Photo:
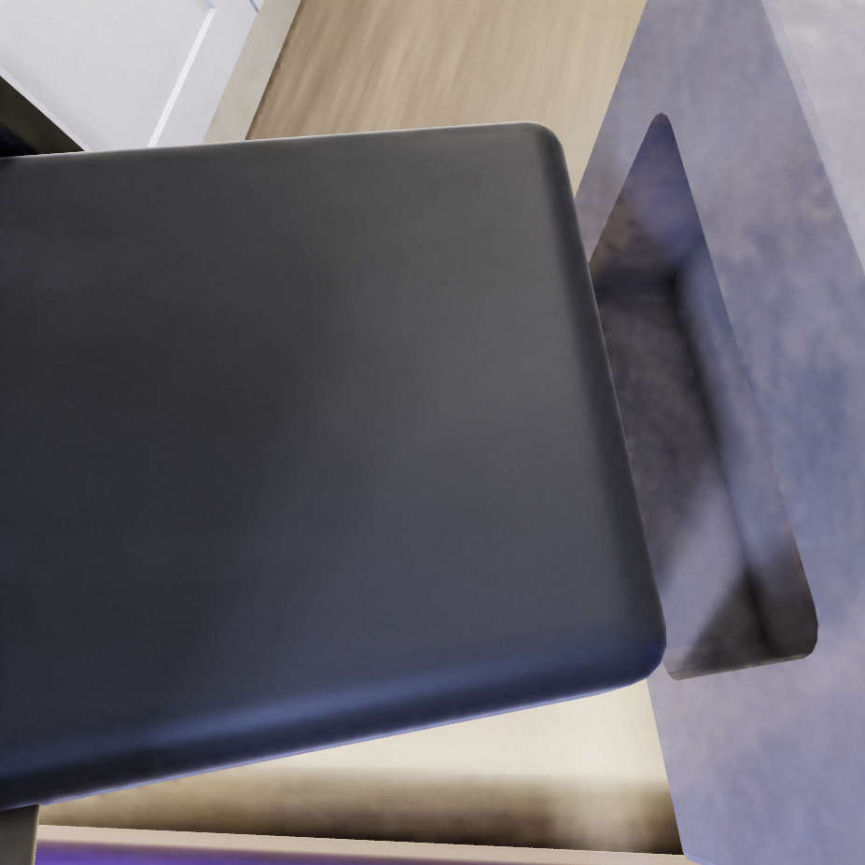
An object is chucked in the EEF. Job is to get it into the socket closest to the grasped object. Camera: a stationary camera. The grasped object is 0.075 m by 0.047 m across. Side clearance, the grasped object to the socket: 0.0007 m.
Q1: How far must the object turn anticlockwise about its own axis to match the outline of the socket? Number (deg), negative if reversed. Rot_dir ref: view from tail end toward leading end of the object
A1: -0.9
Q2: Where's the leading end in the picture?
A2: (595,418)
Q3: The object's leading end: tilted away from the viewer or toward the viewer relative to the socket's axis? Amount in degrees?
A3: Toward, 9.7°
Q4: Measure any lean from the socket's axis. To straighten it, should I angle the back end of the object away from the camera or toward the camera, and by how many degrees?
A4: Toward the camera, 9.7 degrees
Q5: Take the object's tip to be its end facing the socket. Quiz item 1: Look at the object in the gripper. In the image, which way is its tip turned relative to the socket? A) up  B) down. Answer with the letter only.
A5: A
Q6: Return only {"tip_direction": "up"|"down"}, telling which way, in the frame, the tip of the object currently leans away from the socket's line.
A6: {"tip_direction": "up"}
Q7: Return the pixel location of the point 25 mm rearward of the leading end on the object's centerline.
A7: (423,442)
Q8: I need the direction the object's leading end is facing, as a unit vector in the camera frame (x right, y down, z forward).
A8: [0.98, -0.14, 0.16]
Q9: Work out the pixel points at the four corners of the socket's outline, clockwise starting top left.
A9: (662,96), (829,653), (666,682), (578,285)
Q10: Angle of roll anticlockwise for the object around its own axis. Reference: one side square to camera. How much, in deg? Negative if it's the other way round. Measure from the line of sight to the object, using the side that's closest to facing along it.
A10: +21.5
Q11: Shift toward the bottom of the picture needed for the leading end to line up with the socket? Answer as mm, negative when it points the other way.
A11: 0
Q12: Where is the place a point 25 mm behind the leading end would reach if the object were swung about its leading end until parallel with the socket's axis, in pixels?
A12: (422,434)
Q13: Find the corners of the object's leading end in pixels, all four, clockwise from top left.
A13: (562,118), (680,659), (623,680), (550,292)
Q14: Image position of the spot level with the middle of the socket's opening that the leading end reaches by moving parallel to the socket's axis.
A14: (664,412)
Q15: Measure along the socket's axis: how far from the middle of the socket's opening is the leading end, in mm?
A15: 11 mm
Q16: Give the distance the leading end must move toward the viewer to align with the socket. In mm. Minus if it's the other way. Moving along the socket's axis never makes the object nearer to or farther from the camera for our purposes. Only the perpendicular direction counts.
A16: 0
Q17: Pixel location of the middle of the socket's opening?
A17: (664,412)
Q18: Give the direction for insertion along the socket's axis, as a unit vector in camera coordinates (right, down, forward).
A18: [0.94, -0.08, 0.32]
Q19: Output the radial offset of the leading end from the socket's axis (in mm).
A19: 0 mm
